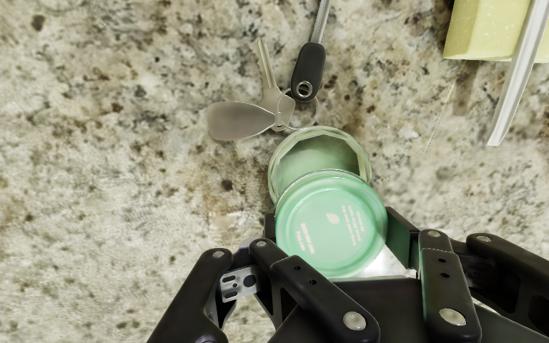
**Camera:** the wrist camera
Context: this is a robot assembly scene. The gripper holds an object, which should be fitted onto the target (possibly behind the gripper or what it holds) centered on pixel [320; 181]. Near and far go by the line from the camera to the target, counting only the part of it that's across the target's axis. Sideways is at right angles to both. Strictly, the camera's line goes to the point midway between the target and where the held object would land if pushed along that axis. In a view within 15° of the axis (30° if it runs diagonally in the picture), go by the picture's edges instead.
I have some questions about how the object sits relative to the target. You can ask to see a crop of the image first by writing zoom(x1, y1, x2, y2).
zoom(190, 60, 440, 310)
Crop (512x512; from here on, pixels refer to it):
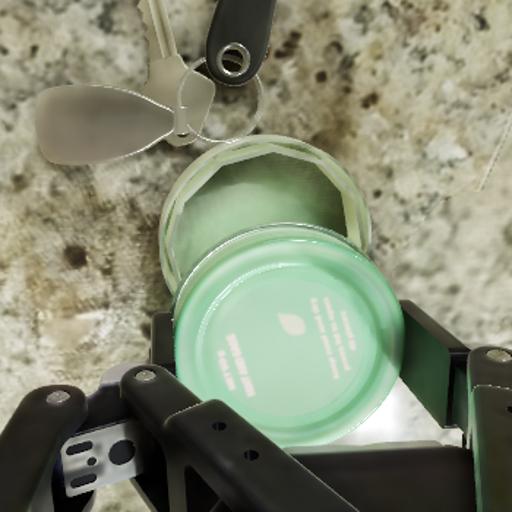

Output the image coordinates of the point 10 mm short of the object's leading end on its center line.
[286, 344]

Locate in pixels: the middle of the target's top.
[267, 247]

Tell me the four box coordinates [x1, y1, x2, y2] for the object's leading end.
[166, 220, 391, 429]

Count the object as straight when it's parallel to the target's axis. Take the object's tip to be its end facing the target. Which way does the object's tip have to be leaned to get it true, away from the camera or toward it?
Toward

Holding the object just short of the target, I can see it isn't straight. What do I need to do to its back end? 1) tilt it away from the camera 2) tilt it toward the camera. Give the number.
1

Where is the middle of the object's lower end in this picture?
[279, 330]

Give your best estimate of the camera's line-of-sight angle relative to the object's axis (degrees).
27°

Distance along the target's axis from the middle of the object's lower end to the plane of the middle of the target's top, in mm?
4 mm

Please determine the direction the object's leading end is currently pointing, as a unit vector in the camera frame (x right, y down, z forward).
[-0.01, -0.23, 0.97]

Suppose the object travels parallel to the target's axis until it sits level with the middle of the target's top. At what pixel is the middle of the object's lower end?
[276, 324]

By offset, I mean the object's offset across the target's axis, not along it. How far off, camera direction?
25 mm too far from the camera.

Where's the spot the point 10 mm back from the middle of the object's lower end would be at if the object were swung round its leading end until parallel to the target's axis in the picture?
[287, 346]
